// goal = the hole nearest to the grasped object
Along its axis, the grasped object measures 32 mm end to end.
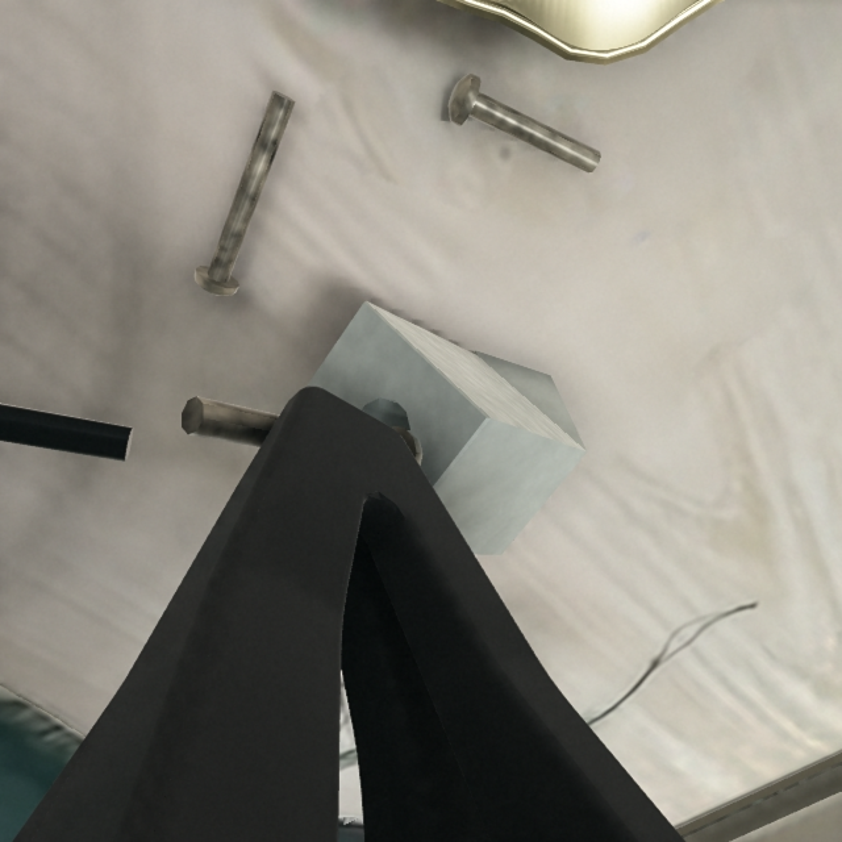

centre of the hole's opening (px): (379, 434)
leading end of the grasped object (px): (405, 457)
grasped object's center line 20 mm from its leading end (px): (290, 434)
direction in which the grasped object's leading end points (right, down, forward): [0.61, 0.17, 0.77]
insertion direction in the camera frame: [0.56, 0.16, 0.81]
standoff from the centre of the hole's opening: 4.1 mm
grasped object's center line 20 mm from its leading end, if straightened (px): (299, 435)
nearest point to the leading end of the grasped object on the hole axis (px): (361, 429)
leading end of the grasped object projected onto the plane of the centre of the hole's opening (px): (422, 461)

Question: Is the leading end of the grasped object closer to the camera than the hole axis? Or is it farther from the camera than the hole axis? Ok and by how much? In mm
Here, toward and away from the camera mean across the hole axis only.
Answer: 8.4 mm closer

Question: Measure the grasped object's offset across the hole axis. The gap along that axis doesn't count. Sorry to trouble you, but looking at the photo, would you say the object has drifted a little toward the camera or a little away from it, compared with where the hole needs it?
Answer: toward

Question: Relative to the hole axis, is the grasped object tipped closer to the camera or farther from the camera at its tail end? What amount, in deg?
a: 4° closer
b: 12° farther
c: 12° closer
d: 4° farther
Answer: d

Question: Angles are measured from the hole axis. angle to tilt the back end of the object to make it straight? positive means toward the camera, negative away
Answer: +4°

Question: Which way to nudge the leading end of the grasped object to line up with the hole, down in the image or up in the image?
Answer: up

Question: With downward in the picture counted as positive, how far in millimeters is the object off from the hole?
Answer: +2.4 mm
